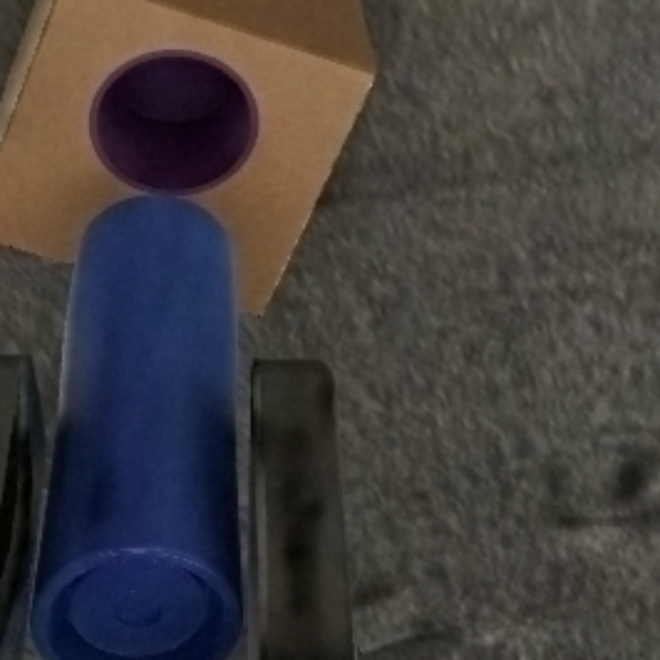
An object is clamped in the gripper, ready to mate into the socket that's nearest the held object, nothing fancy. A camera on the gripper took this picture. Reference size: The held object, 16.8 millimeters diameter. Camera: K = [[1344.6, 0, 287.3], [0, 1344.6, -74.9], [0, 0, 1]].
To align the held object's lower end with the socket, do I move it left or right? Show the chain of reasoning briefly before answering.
Leading end at [155, 260], socket at [174, 124]
Gap along the axis ≈ 28.4 mm
Pushed straight in, it lands at [160, 120]
Its miss has a component of 13.5 px left
Scale that way ≈ 8.03 px/mm
Offset = 13.5 / 8.03 = 1.7 mm
Answer: Right
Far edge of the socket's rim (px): [172, 190]
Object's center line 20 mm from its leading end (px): [148, 394]
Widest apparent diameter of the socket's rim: 155 px
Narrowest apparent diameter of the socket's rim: 133 px
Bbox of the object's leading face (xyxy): [76, 194, 233, 323]
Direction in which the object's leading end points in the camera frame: [-0.06, -0.39, 0.92]
